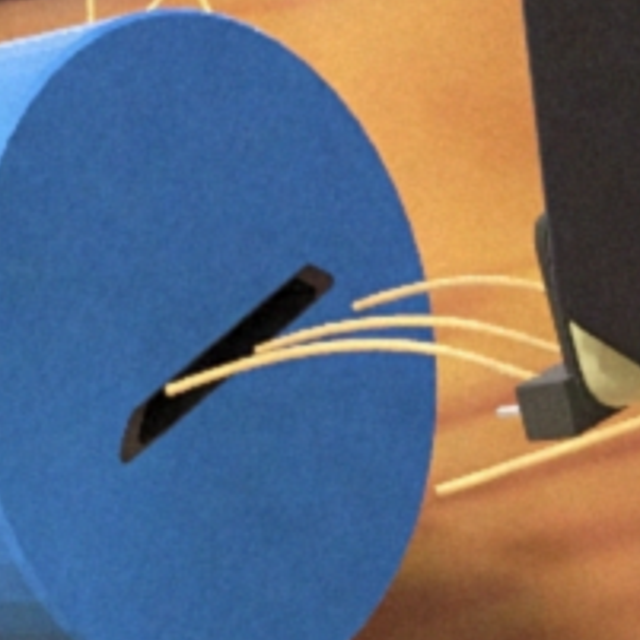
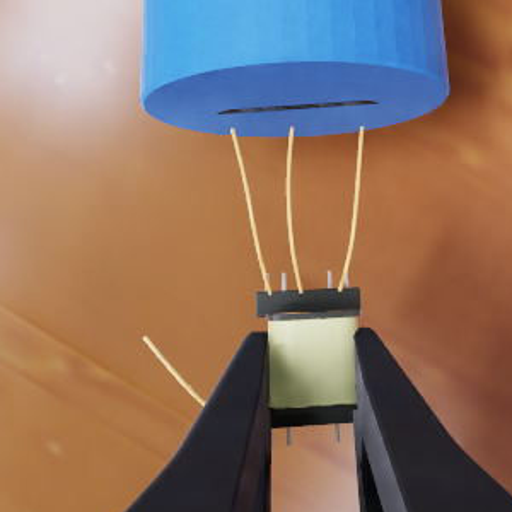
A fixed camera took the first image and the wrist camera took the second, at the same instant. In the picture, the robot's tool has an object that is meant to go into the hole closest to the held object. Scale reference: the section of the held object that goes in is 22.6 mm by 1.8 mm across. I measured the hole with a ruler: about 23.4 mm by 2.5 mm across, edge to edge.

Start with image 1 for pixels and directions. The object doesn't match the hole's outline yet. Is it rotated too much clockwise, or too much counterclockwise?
It's rotated too much clockwise.

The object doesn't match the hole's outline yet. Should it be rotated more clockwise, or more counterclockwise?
It should be rotated more counterclockwise.

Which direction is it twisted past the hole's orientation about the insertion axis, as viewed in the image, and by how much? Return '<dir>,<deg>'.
clockwise,13

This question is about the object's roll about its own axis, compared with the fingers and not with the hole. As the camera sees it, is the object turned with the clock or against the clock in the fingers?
with

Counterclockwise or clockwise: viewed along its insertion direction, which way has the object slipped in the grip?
It has slipped clockwise in the grip.
